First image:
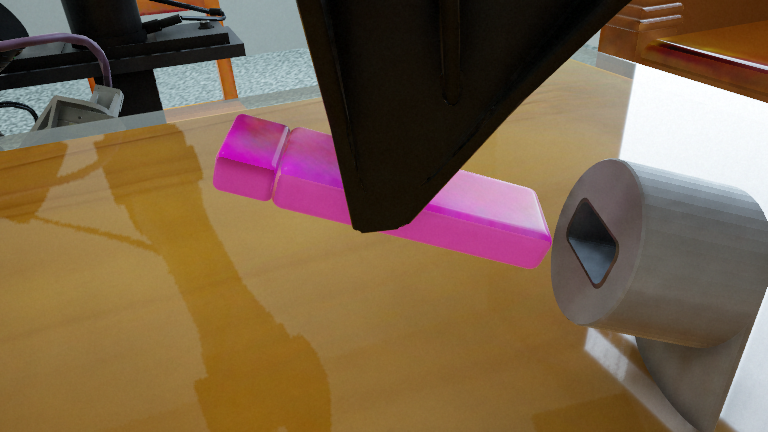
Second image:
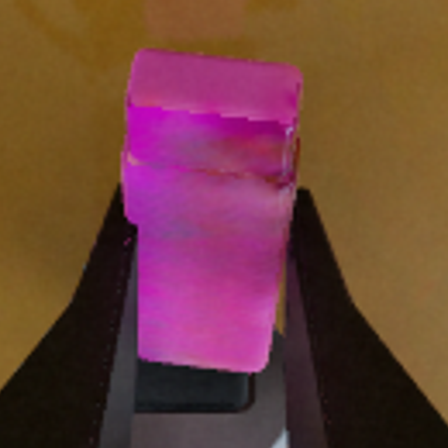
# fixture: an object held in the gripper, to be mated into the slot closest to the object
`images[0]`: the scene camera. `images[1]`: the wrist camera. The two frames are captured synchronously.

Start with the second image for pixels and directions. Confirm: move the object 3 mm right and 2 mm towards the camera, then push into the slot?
Not yet. That move goes the wrong way. Swing the object's tail end 2° away from the camera, pivoting on its leading end. Twist it 8° counterclockwise, as seen from its tail end. Move the object 3 mm left and 2 mm towards the camera. Then slide it straight in.
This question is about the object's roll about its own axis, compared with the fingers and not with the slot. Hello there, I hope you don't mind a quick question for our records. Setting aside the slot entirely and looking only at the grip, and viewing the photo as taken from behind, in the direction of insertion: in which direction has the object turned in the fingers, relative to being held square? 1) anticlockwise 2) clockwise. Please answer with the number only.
2
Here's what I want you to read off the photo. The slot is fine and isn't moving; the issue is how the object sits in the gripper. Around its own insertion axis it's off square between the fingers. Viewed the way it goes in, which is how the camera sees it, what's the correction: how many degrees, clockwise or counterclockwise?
6 degrees counterclockwise
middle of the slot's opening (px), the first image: (590, 240)
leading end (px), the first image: (538, 229)
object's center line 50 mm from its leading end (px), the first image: (345, 179)
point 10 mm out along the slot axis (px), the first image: (552, 232)
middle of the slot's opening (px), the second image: (181, 380)
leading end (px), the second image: (201, 343)
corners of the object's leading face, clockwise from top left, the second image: (142, 309), (268, 324), (263, 377), (133, 361)
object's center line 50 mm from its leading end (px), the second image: (209, 200)
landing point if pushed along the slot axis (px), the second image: (201, 371)
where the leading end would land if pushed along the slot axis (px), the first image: (582, 239)
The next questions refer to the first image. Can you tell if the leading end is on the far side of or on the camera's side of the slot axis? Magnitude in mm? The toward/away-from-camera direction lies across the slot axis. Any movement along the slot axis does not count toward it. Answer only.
far side, 4 mm
